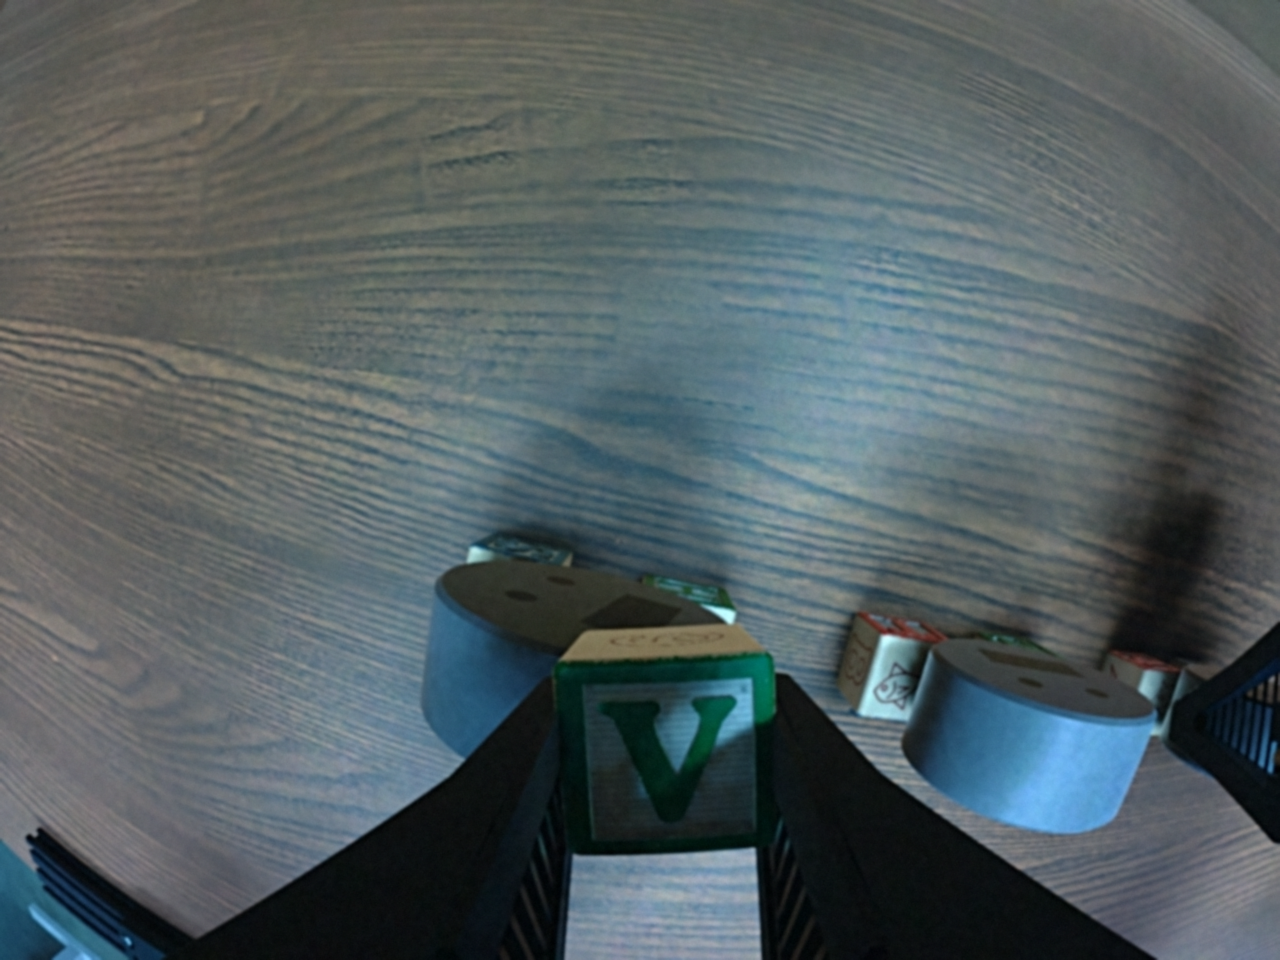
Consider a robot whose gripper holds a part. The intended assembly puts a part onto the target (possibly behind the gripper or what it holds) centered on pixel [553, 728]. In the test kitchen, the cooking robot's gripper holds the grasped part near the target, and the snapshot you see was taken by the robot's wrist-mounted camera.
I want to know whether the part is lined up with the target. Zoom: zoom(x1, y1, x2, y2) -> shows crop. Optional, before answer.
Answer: zoom(440, 420, 920, 900)
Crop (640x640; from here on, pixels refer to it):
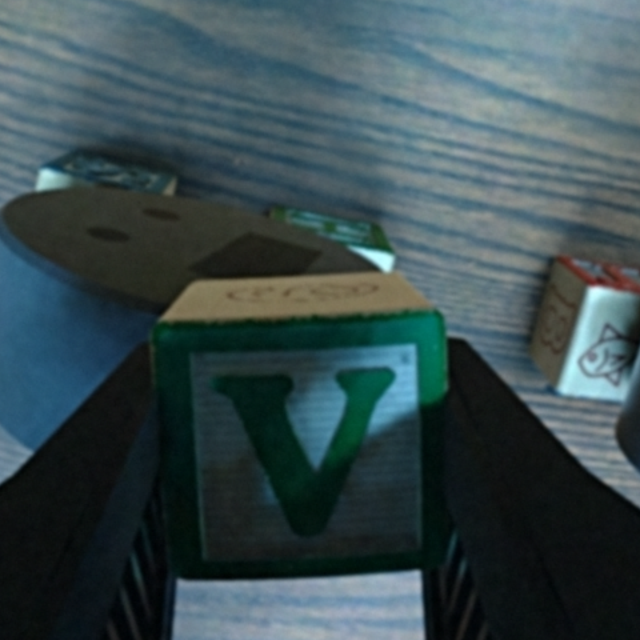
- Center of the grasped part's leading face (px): (300, 381)
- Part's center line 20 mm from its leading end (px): (302, 426)
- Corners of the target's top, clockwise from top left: (109, 297), (230, 324), (190, 511), (79, 485)
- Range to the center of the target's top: 12.0 cm
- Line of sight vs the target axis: 28°
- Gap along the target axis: 4.1 mm
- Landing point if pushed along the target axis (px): (299, 369)
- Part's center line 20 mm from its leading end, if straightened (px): (302, 451)
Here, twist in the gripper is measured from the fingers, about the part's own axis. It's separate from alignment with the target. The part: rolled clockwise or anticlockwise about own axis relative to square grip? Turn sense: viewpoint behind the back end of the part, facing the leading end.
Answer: Anticlockwise
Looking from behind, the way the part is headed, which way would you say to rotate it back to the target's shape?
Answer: Clockwise.
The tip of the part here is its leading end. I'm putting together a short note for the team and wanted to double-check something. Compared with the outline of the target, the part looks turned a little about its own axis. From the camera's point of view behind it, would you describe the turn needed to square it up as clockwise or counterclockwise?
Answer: Clockwise
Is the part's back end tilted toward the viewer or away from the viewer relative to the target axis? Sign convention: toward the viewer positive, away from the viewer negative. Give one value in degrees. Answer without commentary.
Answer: +9
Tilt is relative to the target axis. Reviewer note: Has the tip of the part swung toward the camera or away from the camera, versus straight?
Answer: The tip has swung 9° away from the camera.
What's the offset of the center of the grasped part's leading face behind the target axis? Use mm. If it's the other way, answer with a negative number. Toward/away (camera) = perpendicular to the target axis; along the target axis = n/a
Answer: -10.9
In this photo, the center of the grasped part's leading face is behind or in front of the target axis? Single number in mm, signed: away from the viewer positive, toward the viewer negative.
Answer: -10.9
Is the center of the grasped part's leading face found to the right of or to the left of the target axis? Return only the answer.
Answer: Right
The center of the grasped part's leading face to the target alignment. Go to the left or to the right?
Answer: Left
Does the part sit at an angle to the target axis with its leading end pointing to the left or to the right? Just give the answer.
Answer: Right
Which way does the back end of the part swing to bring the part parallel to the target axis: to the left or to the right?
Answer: Right
